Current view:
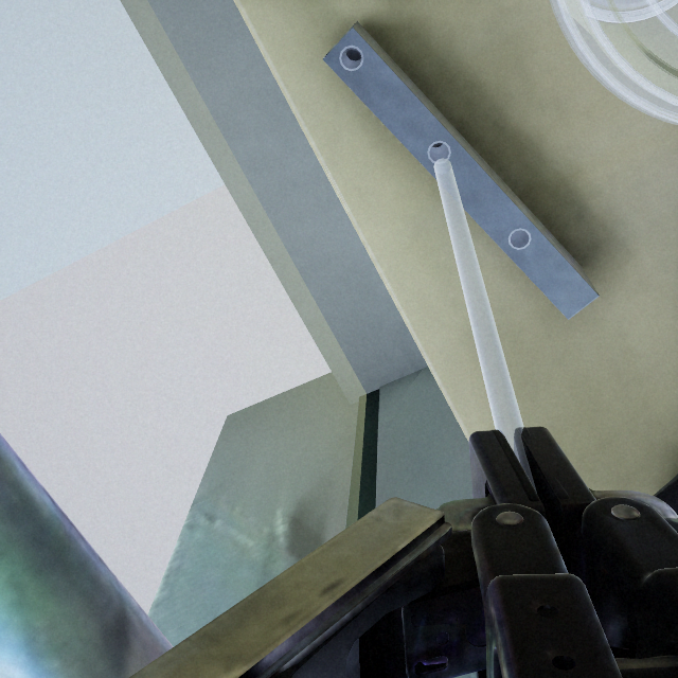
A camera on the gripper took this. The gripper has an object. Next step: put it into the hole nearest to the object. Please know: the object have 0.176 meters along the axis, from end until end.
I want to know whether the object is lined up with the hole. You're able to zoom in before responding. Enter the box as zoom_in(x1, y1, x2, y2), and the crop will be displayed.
zoom_in(380, 110, 490, 220)
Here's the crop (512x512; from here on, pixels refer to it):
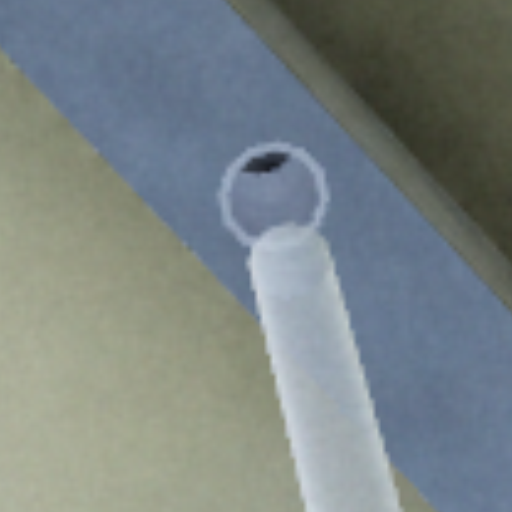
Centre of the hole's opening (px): [273, 197]
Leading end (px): [289, 261]

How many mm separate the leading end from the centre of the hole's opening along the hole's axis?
Unclear from nearly end-on: about 0 to 13 mm. A side view would help.
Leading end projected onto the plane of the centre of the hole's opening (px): [285, 243]

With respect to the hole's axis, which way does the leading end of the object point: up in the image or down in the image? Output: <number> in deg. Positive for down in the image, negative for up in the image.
-12

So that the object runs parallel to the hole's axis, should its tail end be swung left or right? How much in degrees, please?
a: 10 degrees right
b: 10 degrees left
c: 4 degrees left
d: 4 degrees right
c

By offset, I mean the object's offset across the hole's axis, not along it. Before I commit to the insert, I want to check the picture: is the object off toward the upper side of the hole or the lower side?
It's off toward the lower side in the picture.

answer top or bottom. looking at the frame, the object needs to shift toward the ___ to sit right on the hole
top
